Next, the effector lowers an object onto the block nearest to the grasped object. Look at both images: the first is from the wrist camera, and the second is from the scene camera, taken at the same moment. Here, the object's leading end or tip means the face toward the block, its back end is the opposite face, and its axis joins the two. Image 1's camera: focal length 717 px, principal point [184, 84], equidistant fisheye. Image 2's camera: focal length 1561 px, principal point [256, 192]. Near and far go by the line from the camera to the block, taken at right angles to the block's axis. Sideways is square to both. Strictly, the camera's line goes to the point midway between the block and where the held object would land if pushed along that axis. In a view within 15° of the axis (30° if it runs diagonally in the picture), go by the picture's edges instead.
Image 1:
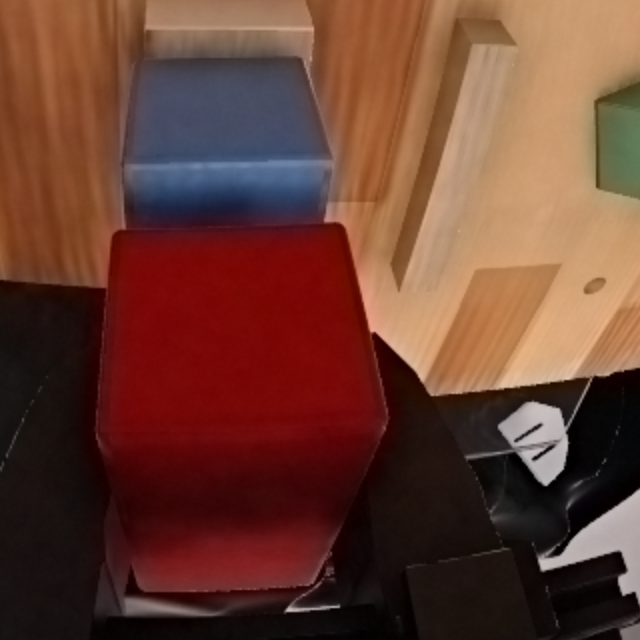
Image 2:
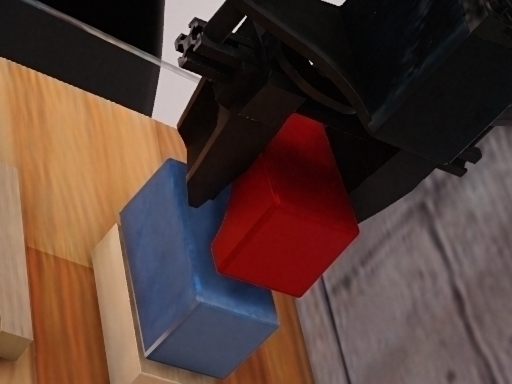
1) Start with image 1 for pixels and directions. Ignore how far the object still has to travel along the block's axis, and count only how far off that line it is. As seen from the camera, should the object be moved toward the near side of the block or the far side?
near

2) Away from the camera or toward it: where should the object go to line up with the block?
Toward it
